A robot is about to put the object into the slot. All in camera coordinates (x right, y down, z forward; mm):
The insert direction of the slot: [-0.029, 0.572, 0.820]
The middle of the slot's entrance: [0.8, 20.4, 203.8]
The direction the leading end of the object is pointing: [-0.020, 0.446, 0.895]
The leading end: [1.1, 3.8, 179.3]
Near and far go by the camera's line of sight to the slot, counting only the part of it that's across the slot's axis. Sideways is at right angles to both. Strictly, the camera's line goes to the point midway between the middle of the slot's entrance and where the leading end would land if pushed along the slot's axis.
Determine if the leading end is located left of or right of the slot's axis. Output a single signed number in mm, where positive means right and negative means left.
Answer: -0.5
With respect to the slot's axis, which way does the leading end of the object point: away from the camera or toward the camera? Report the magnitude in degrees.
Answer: 8.4° away
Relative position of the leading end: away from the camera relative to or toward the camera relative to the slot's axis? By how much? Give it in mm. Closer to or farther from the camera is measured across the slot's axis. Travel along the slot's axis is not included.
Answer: 0.4 mm toward
